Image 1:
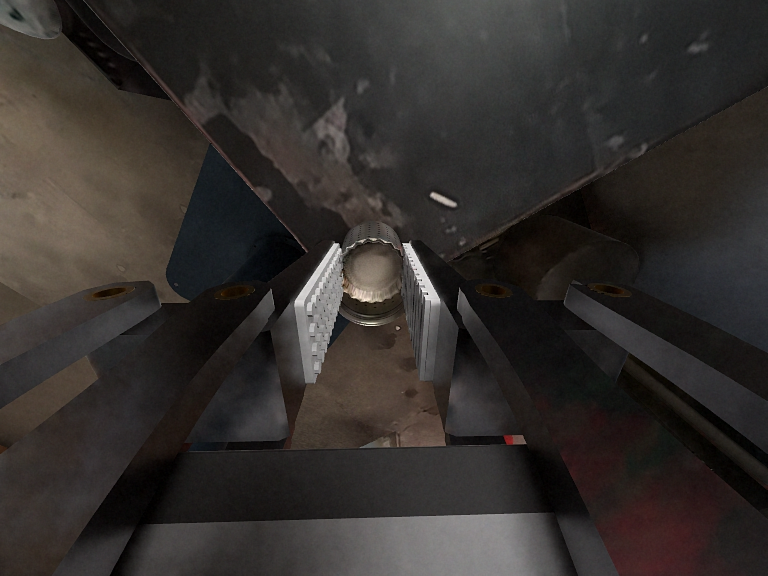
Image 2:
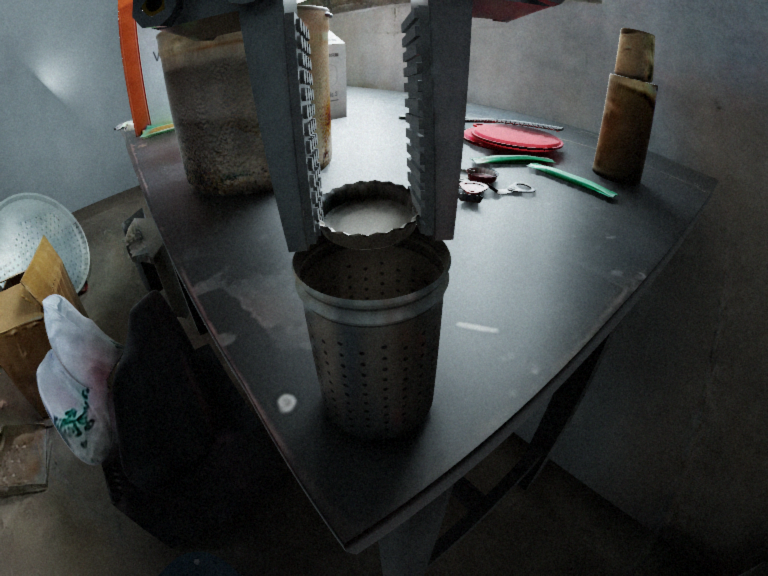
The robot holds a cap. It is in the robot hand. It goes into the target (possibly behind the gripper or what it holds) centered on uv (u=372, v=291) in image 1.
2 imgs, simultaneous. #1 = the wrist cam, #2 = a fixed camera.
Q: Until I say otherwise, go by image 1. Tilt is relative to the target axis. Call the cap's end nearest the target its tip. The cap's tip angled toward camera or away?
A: toward

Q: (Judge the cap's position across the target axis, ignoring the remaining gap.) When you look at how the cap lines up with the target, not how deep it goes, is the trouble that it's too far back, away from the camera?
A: No
